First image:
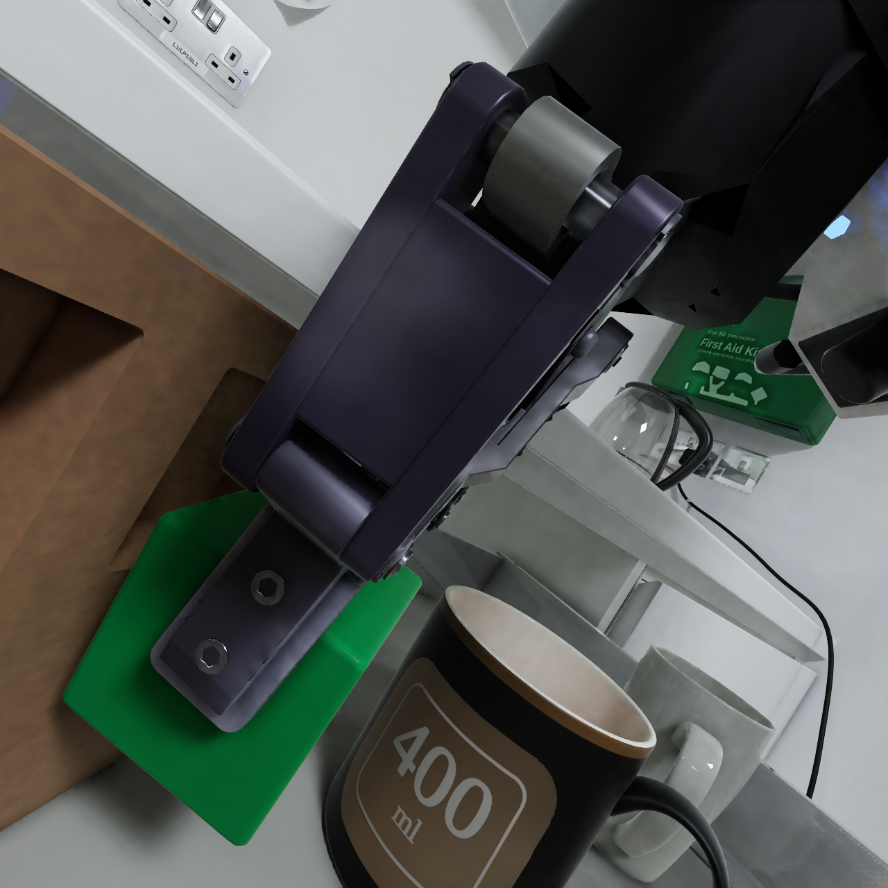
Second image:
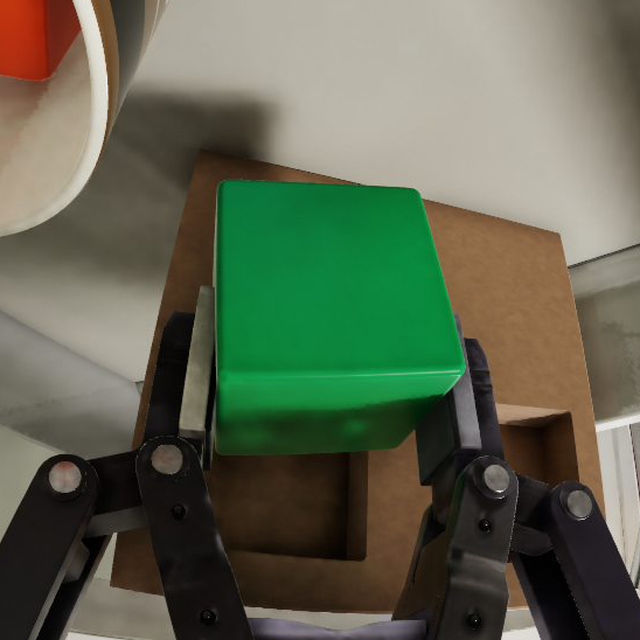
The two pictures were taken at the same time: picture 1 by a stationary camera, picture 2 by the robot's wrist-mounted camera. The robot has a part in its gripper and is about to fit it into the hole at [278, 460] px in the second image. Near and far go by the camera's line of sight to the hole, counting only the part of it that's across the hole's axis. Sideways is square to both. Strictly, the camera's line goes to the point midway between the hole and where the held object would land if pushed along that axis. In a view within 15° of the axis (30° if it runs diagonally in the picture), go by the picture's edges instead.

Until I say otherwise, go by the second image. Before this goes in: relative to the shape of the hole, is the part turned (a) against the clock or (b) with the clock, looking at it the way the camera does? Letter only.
a

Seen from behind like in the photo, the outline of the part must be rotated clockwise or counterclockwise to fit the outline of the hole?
clockwise

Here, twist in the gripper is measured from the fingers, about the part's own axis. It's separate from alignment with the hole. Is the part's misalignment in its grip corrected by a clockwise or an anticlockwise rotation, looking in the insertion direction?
Clockwise

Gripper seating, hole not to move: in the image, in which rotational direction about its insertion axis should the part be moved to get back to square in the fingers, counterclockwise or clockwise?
Clockwise

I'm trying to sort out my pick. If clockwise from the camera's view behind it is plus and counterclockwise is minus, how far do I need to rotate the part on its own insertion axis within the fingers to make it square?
7°

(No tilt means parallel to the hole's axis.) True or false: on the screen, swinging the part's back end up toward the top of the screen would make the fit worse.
True

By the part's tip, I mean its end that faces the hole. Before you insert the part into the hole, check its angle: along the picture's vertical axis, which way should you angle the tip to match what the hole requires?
Up

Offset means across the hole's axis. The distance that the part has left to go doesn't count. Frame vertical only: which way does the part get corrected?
Toward the bottom

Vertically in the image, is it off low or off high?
High

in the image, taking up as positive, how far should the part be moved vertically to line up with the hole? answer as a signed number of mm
-25.4 mm

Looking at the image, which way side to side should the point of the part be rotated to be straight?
Left

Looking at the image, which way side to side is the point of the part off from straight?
Right

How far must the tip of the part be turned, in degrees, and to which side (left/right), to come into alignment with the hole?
6 degrees, left

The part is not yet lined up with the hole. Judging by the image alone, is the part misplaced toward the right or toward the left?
Toward the right

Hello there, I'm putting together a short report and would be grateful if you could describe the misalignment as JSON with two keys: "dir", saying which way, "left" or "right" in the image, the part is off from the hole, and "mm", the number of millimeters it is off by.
{"dir": "right", "mm": 4.5}
